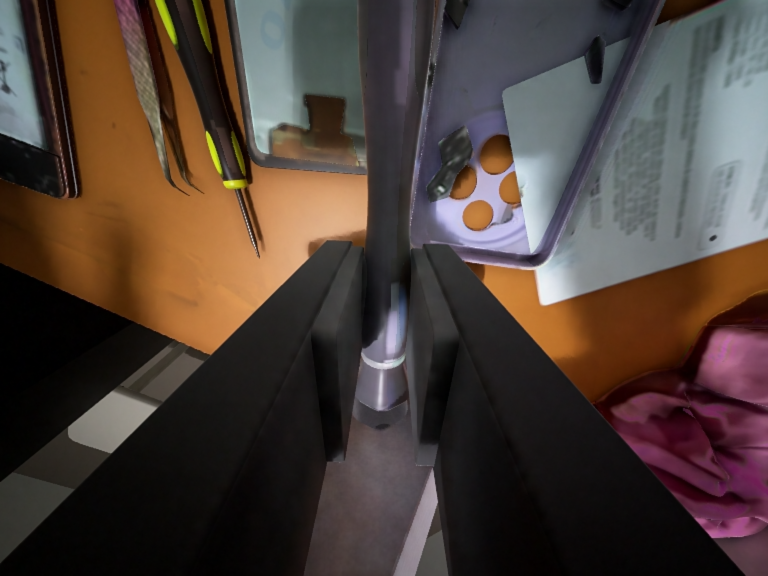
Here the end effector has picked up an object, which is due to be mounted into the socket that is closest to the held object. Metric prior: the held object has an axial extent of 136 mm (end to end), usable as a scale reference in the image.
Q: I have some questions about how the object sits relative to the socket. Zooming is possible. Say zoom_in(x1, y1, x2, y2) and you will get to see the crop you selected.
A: zoom_in(190, 220, 500, 530)
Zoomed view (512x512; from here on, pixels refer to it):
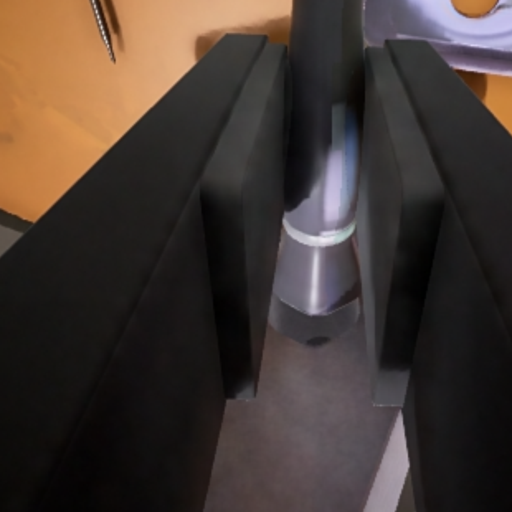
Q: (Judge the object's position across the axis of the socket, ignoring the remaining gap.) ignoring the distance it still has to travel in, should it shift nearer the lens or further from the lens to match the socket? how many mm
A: further from the lens, 2.2 mm
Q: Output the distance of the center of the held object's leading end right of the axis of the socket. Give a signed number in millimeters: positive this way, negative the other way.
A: 1.0
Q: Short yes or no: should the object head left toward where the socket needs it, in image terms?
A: Yes
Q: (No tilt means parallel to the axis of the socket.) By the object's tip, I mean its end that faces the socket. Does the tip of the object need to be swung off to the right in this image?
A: Yes.
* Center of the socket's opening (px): (313,300)
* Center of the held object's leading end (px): (317,279)
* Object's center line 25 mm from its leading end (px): (321,172)
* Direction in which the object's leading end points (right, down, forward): [-0.03, 0.90, 0.44]
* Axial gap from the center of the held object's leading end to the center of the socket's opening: 8.3 mm
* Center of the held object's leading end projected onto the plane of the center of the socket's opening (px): (319,309)
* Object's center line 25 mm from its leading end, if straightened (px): (308,172)
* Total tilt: 5°
